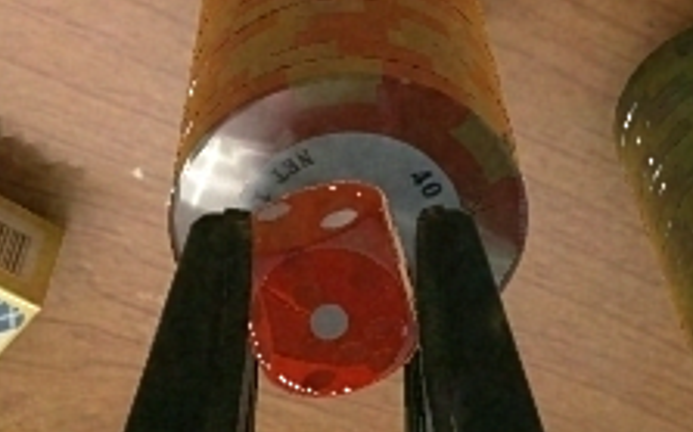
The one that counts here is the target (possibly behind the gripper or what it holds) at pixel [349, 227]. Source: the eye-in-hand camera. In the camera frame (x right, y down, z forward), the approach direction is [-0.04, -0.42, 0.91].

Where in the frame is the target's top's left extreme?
[168, 233]

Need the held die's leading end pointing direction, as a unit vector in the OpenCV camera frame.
[-0.05, -0.18, 0.98]

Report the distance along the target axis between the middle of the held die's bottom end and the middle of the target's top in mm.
4.0 mm

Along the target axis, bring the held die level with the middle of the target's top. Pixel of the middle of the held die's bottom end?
[326, 229]

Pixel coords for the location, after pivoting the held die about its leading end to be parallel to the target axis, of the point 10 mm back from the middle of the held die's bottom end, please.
[327, 316]

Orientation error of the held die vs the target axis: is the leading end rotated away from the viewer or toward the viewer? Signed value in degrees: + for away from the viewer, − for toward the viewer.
+14.7

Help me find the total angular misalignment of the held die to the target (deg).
14.7
